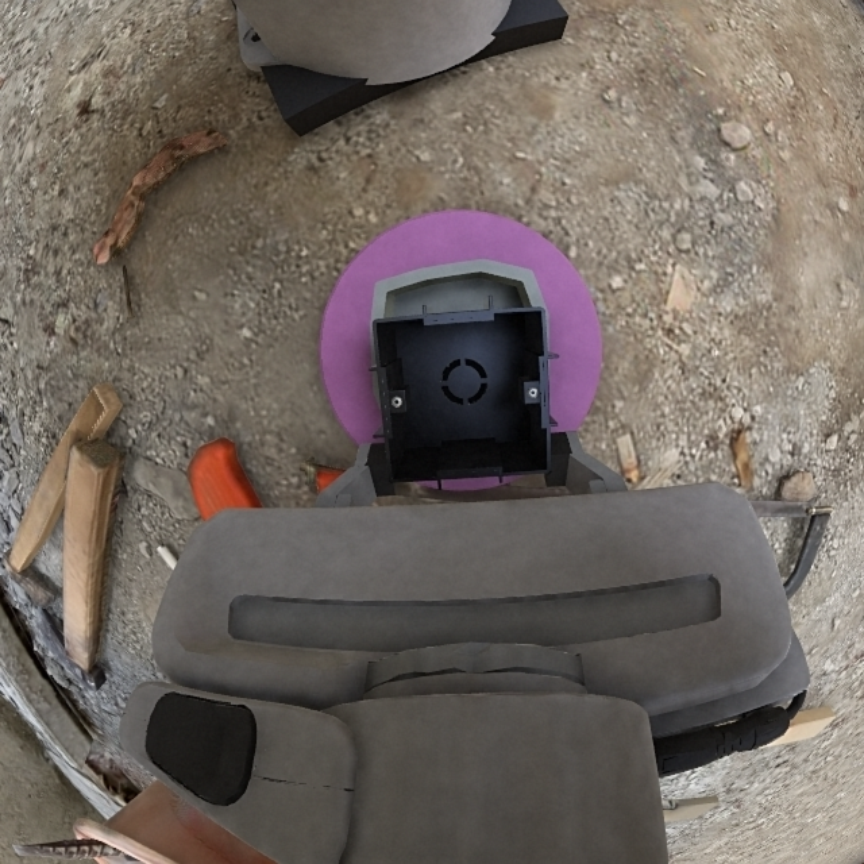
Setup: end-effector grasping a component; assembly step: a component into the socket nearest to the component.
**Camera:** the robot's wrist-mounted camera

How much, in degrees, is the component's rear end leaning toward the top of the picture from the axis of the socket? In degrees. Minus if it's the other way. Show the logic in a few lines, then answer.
Leading end at [464, 381]
30 mm back along its center line: [464, 391]
If it were straight, that would be at [463, 390]
The difference has a component of 0.5 px toward the bottom of the picture
At about 2.43 px/mm, that's 0.5 / 2.43 = 0.2 mm
Its rear end leans asin(0.2 / 30) = 0° that way
=> 0
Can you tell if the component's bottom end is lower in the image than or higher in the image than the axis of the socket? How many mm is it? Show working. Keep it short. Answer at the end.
Leading end at [464, 381], socket at [459, 352]
Gap along the axis ≈ 1.7 mm
Pushed straight in, it lands at [464, 381]
Its miss has a component of 28.2 px toward the bottom of the picture
Scale that way ≈ 2.09 px/mm
Offset = 28.2 / 2.09 = 13.5 mm
=> Lower, 13.5 mm
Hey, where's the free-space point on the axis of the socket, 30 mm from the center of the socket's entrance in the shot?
[458, 357]
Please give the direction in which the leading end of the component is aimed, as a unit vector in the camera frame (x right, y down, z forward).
[0.07, -0.24, 0.97]
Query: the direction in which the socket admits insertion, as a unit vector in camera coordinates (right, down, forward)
[0.08, -0.24, 0.97]
